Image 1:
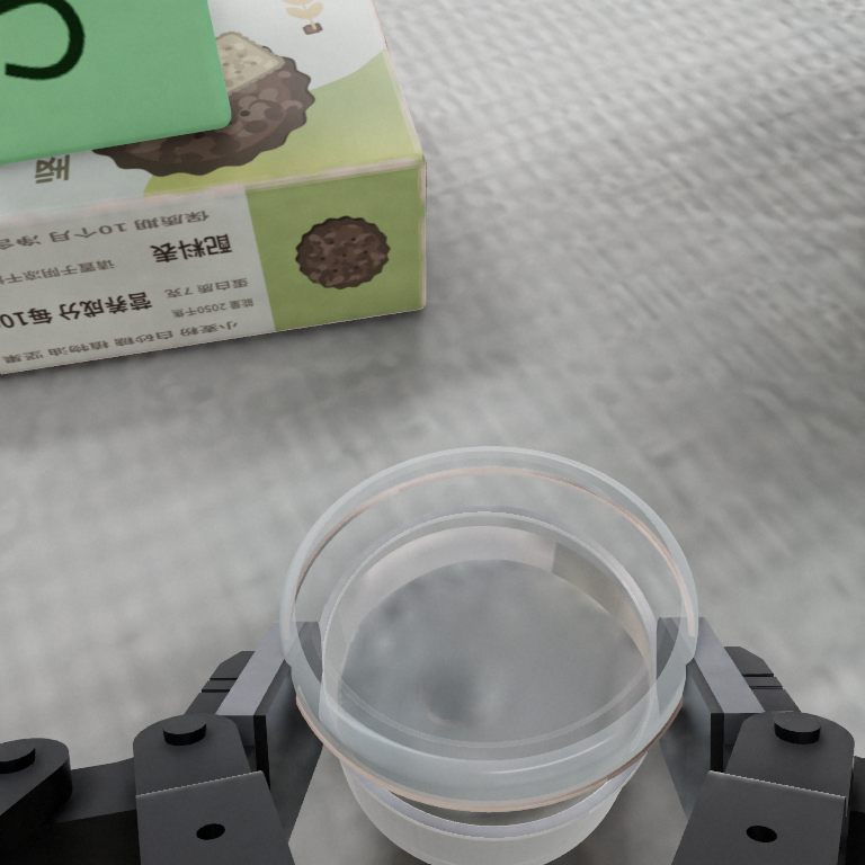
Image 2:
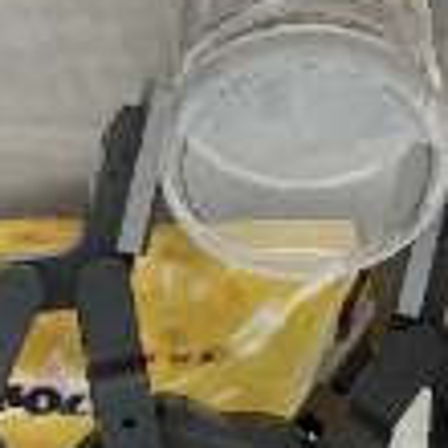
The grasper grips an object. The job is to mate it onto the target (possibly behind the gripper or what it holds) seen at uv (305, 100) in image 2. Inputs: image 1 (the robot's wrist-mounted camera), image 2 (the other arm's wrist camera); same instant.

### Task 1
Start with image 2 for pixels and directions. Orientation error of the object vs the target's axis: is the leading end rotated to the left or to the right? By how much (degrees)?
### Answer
left, 1 deg
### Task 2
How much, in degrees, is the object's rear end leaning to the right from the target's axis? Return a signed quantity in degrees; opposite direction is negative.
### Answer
+1
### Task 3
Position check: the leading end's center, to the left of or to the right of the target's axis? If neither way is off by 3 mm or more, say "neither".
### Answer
neither
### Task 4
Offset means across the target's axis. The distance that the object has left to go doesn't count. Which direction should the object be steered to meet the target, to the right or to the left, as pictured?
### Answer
It should be steered to the right.
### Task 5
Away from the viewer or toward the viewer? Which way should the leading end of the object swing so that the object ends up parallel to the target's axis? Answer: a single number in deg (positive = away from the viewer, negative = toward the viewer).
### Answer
-11
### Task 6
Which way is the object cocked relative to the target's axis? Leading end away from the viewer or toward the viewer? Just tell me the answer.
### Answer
away
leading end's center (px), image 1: (486, 615)
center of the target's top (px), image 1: (487, 652)
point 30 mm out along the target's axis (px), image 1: (494, 564)
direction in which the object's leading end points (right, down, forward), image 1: [0.07, 0.74, 0.67]
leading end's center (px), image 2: (303, 148)
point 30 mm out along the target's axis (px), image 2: (309, 202)
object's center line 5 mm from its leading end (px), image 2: (304, 162)
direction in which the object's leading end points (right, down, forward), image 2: [0.05, -0.61, 0.79]
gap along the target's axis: 14 mm
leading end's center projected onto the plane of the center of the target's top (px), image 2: (302, 101)
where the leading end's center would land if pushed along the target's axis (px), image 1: (484, 653)
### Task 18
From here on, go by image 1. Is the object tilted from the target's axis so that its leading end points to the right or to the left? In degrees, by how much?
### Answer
right, 4 deg
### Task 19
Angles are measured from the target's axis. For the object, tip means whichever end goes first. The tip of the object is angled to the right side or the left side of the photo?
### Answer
It is angled to the right side.
